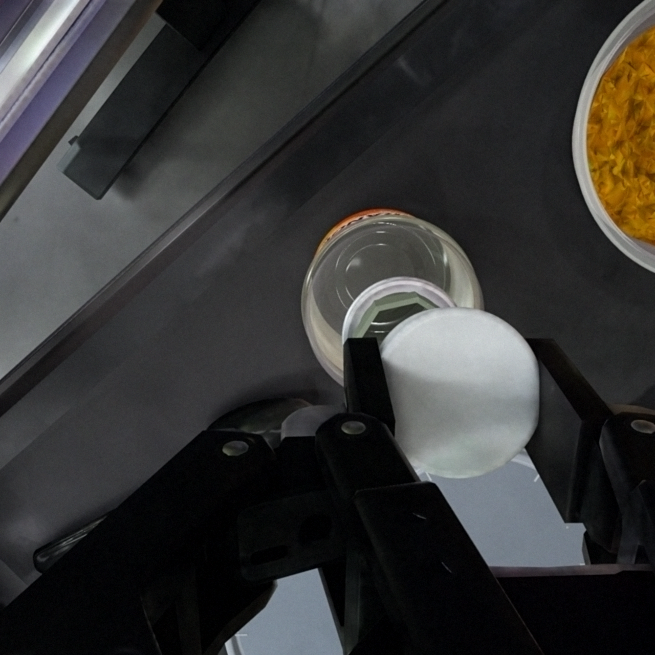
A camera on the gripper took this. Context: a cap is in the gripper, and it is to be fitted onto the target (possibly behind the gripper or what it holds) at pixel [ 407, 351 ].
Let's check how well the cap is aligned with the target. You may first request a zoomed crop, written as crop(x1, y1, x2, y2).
crop(280, 230, 580, 530)
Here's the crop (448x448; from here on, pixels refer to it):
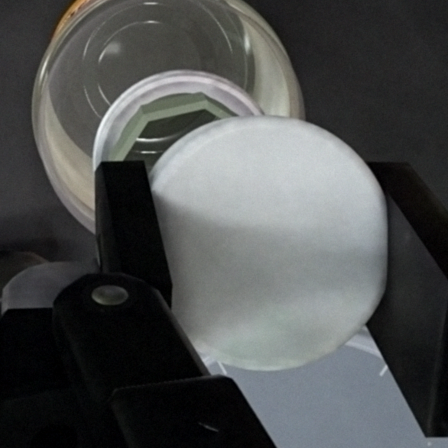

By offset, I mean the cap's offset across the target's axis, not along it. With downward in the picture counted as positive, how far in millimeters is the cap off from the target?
-0.6 mm

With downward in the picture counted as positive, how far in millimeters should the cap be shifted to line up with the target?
+0.6 mm

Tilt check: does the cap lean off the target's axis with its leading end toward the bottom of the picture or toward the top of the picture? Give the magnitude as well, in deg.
down, 12°

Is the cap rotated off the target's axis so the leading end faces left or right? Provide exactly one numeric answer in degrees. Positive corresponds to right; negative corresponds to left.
-1
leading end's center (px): [250, 235]
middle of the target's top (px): [191, 181]
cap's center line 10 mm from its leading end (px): [262, 239]
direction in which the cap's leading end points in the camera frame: [-0.01, 0.02, 1.00]
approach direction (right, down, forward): [0.01, -0.20, 0.98]

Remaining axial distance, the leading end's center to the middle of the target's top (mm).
Can't tell exactly from nearly end-on: about 22 to 43 mm. A look from the side would settle it.
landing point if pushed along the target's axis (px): [220, 178]
